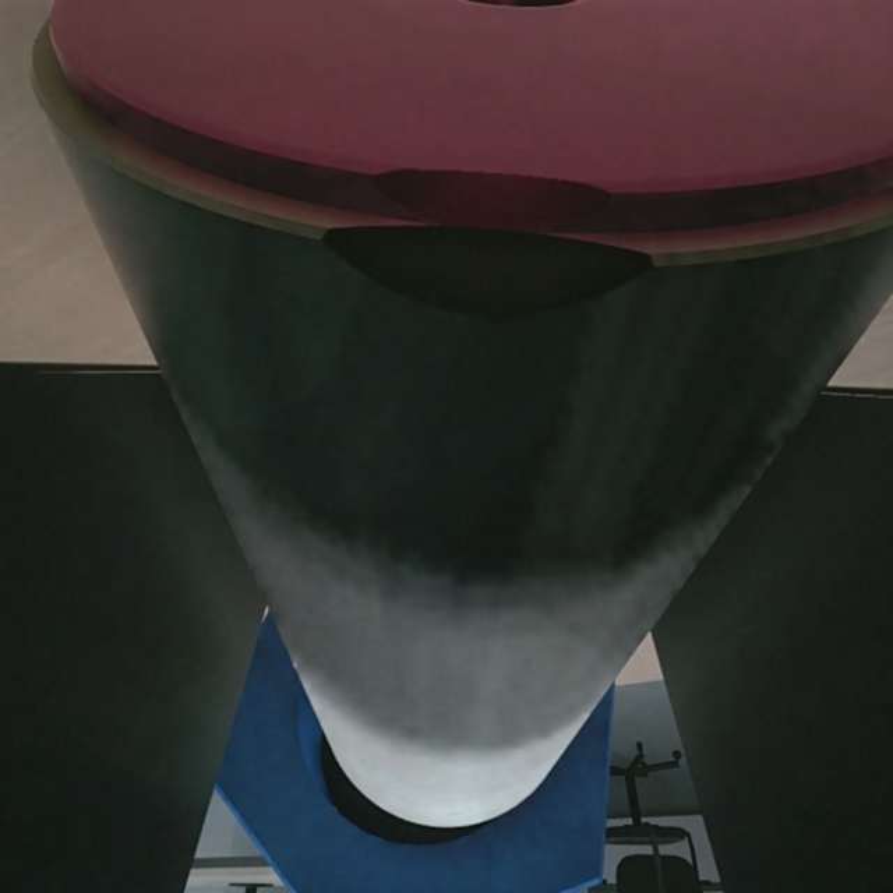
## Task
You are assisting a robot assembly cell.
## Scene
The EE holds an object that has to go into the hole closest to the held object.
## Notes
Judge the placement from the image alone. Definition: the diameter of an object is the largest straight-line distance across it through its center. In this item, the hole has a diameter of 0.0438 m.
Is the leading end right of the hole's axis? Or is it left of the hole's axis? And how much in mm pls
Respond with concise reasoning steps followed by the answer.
Leading end at (446, 685), hole at (422, 697)
Gap along the axis ≈ 2.6 mm
Pushed straight in, it lands at (445, 689)
Its miss has a component of 22.7 px right
Scale that way ≈ 5.59 px/mm
Offset = 22.7 / 5.59 = 4.1 mm
Answer: Right, 4.1 mm

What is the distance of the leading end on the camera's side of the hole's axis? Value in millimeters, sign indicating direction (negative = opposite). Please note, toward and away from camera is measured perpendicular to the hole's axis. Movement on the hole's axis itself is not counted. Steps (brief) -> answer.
Leading end at (446, 685), hole at (422, 697)
Gap along the axis ≈ 2.6 mm
Pushed straight in, it lands at (445, 689)
Its miss has a component of 9.0 px away from the camera
Scale that way ≈ 5.81 px/mm
Offset = 9.0 / 5.81 = 1.5 mm
Answer: -1.5

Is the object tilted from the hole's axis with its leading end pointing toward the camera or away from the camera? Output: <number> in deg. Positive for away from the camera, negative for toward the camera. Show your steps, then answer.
Leading end at (446, 685)
50 mm back along its center line: (459, 536)
If it were straight, that would be at (457, 547)
The difference has a component of 10.6 px away from the camera
At about 7.9 px/mm, that's 10.6 / 7.9 = 1.3 mm
Its rear end leans asin(1.3 / 50) = 1° that way, so its leading end points toward the camera
Answer: -1

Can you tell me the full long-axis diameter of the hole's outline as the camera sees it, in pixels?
261 px

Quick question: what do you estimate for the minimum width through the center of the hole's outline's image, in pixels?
246 px

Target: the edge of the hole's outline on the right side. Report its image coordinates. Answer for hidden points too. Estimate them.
(545, 701)

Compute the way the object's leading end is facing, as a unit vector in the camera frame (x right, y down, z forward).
[-0.03, 0.64, 0.77]
